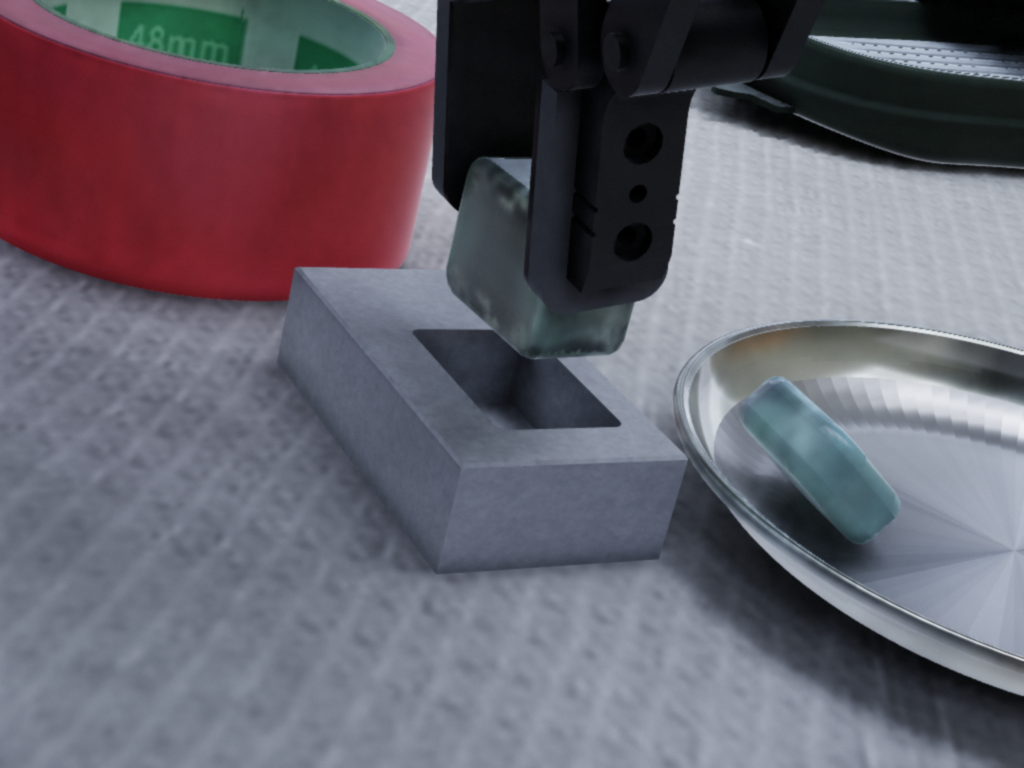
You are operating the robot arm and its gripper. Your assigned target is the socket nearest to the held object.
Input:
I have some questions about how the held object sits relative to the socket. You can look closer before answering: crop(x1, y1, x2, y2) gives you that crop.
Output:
crop(300, 200, 640, 540)
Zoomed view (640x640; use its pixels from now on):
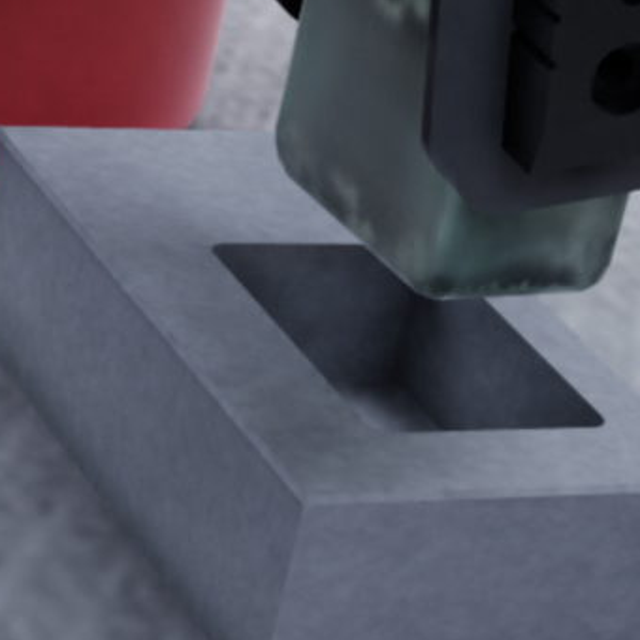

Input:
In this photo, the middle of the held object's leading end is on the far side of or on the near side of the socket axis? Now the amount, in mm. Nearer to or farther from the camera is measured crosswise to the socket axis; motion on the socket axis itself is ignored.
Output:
Near side, 0.4 mm

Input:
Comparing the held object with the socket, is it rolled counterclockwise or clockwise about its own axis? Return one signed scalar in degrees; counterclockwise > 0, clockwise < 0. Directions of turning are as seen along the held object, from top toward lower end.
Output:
5

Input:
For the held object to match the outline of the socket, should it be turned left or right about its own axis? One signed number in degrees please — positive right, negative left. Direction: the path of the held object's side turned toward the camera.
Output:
-5

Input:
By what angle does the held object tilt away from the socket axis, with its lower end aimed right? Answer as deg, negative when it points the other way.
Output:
0

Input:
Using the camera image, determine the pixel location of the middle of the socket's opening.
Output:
x=403, y=332

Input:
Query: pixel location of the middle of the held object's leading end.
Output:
x=429, y=232

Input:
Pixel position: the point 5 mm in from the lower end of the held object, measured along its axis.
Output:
x=442, y=182

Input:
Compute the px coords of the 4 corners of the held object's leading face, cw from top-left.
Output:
x=265, y=165, x=431, y=160, x=599, y=301, x=427, y=311

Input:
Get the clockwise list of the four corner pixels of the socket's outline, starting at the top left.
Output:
x=204, y=243, x=429, y=244, x=612, y=426, x=374, y=433

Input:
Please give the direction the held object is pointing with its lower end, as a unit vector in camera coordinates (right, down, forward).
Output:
[-0.22, 0.88, 0.42]

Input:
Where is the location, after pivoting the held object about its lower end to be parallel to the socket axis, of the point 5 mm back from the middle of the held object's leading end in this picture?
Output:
x=442, y=182

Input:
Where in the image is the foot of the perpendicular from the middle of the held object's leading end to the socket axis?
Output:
x=428, y=230

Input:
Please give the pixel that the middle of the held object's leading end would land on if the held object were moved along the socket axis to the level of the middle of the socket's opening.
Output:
x=404, y=334
